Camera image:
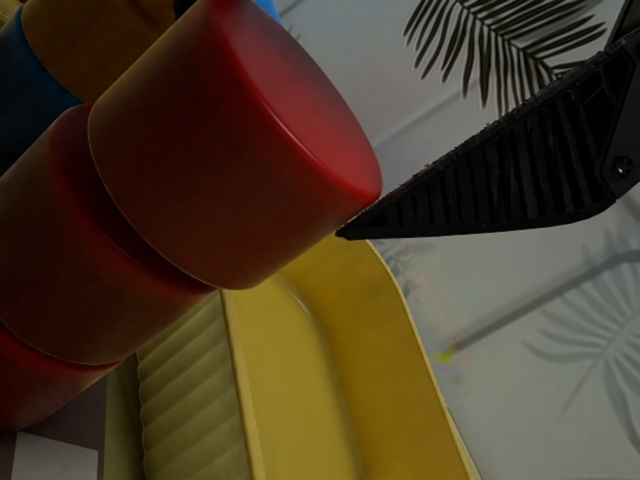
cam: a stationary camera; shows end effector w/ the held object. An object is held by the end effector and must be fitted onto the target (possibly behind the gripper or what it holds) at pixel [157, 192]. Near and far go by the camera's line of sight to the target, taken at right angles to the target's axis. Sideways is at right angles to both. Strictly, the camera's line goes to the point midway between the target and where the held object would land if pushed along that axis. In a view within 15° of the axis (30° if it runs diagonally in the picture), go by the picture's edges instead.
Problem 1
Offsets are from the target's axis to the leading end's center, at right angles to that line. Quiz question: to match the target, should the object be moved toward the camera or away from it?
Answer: Away from it
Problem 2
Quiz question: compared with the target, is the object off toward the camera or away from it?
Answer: Toward it
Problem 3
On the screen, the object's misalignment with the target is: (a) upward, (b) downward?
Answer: (b) downward
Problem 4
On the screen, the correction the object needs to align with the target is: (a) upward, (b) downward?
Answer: (a) upward
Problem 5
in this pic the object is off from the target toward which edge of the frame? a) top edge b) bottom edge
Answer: b
